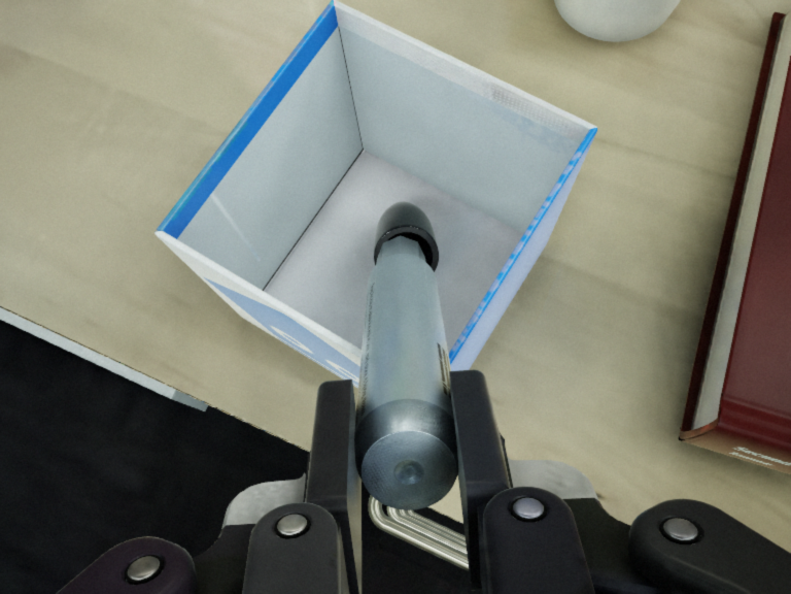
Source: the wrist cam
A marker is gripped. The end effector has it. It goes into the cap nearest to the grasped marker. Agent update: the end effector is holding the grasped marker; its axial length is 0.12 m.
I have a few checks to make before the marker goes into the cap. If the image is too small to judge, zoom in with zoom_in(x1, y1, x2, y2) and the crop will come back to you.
zoom_in(340, 210, 470, 340)
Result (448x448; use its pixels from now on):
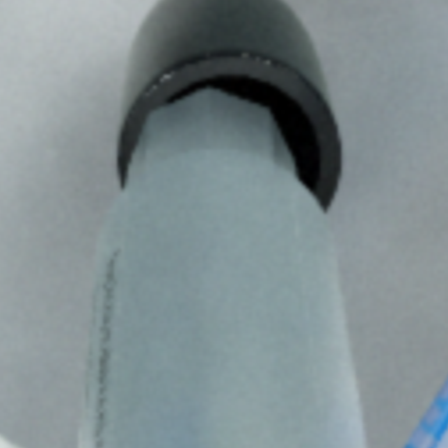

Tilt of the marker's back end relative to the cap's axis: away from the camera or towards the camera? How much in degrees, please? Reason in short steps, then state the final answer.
If it were straight, the marker would be seen about 18° from end-on
It's seen about 19° from end-on
Its back end leans 19 - 18 = 1° away from the camera, so its leading end points towards the camera
Answer: Away, 1°

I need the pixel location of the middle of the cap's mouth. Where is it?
(230, 162)

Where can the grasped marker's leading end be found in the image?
(211, 167)

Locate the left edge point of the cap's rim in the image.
(138, 169)

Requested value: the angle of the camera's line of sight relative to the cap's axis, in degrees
18°

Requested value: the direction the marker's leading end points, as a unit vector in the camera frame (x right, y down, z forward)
[0.00, -0.38, 0.92]

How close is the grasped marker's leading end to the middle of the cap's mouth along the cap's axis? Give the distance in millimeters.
0.6 mm

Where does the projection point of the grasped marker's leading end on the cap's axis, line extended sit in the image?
(230, 164)

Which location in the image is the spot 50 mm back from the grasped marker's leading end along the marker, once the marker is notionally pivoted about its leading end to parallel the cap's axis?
(223, 368)

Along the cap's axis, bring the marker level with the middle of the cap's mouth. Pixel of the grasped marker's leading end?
(211, 165)

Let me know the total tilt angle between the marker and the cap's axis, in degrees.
1°
